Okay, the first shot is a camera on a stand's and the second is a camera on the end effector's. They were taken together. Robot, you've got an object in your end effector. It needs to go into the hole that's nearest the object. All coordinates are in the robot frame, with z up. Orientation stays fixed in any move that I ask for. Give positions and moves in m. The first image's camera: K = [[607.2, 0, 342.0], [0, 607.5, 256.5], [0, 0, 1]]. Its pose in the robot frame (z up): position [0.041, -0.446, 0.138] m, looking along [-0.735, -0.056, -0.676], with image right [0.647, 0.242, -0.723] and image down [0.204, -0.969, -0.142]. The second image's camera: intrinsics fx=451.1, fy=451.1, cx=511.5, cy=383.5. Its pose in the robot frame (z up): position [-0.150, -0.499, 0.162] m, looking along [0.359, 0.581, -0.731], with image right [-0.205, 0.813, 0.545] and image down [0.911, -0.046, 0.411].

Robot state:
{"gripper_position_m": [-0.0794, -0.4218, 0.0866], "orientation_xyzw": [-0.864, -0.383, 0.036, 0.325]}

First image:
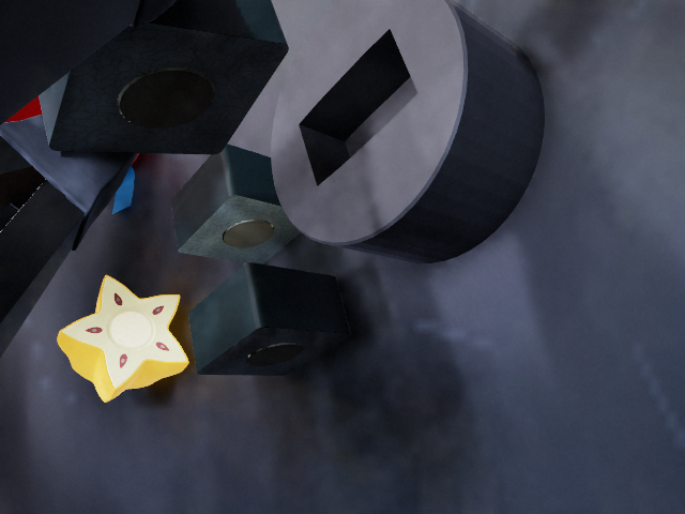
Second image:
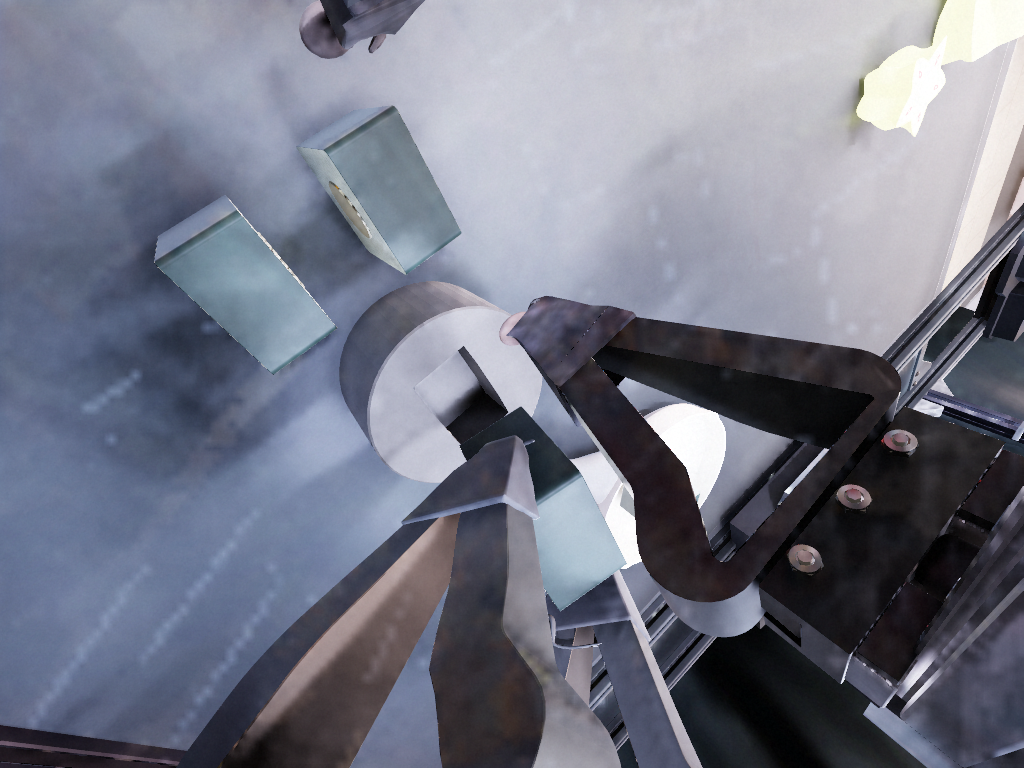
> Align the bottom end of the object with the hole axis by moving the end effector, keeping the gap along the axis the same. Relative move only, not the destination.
[-0.0040, 0.0017, 0.0000]
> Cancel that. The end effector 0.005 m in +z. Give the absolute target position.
[-0.0794, -0.4218, 0.0916]
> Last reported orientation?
[-0.864, -0.383, 0.036, 0.325]
